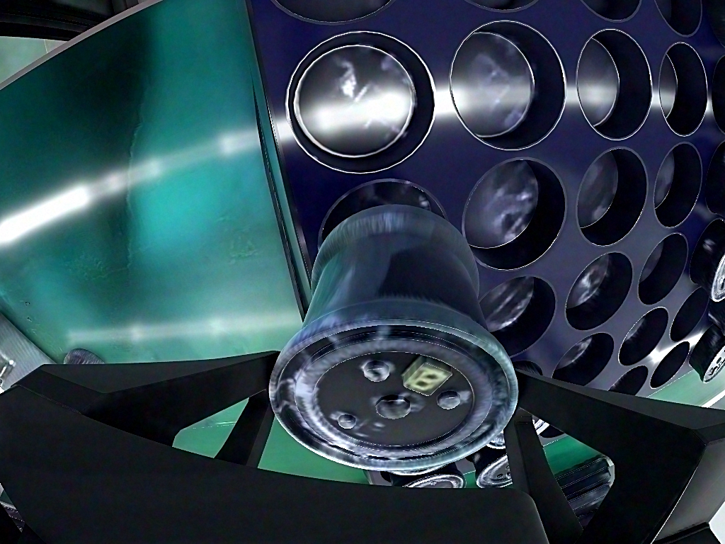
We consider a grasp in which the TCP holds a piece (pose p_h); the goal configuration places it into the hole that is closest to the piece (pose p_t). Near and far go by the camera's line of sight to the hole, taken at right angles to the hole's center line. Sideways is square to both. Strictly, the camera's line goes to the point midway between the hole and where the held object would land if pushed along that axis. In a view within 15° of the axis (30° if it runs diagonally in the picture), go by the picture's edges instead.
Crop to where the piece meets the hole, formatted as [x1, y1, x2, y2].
[220, 94, 670, 544]
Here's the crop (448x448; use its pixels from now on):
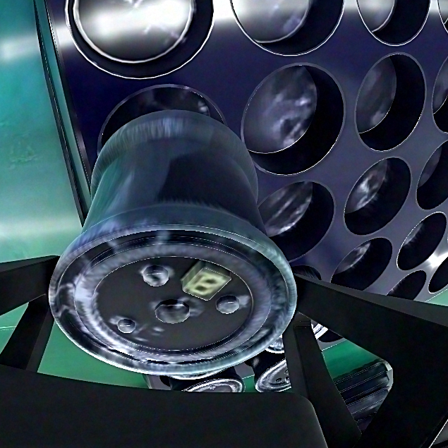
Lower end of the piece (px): [174, 184]
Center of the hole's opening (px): [165, 148]
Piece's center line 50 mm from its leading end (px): [173, 265]
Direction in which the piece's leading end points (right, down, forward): [0.08, -0.52, 0.85]
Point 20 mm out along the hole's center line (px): [171, 162]
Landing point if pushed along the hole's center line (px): [156, 141]
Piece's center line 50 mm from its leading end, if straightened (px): [203, 256]
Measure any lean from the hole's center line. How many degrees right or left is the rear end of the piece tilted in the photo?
12° left.
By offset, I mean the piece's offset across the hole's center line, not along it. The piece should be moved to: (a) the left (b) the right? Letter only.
b
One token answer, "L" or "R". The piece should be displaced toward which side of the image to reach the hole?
R
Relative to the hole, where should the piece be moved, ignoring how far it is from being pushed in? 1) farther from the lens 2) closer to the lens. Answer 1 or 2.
1
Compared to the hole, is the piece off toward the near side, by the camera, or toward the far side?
Toward the near side, 5.5 mm.
